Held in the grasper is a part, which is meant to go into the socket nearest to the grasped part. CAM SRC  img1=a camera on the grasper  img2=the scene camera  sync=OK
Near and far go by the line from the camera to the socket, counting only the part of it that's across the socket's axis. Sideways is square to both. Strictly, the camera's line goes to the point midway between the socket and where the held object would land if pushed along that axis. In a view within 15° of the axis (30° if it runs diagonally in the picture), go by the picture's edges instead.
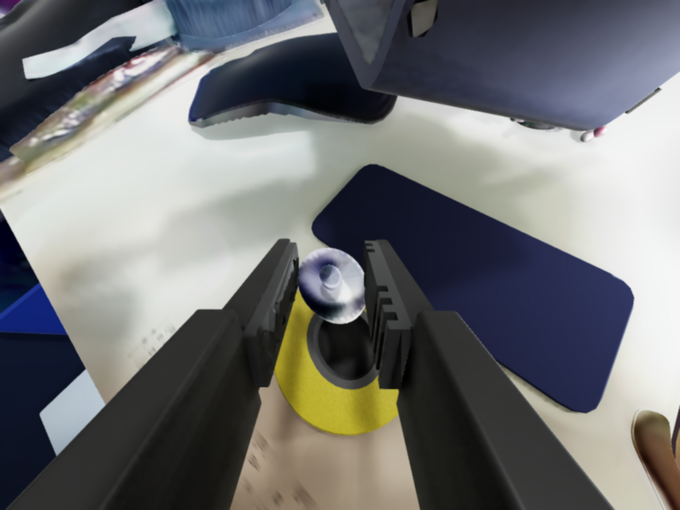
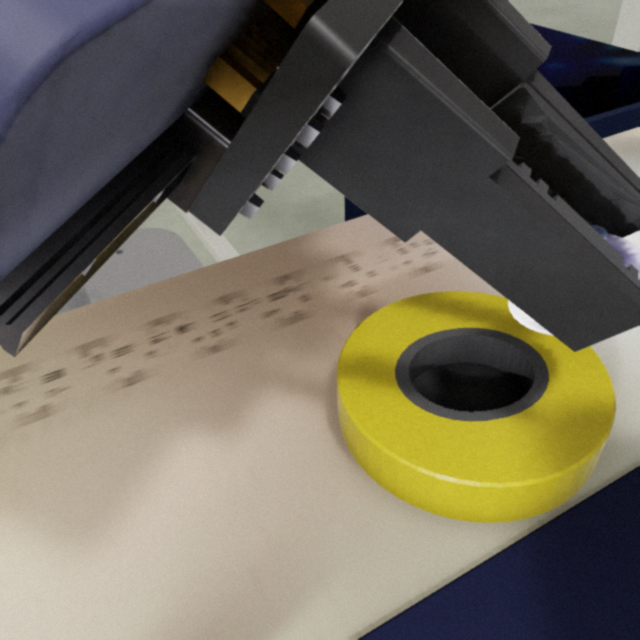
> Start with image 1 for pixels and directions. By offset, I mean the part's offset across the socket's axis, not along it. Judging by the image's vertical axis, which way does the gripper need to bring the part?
Down
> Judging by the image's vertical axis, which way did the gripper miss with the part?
Up
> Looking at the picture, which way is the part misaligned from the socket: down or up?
Up
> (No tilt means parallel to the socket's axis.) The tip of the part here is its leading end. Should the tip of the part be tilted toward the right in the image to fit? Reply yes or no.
yes
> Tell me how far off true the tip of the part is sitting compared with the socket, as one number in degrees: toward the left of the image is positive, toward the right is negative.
6°
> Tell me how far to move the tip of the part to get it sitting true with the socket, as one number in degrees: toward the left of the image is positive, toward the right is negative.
-6°
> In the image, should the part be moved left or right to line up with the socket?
Right
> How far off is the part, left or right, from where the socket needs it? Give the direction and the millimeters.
0.8 mm left
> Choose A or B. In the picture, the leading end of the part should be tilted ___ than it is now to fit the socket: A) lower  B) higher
A
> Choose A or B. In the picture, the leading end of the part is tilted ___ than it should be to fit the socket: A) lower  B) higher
B
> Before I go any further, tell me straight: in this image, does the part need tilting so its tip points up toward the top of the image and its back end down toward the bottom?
No
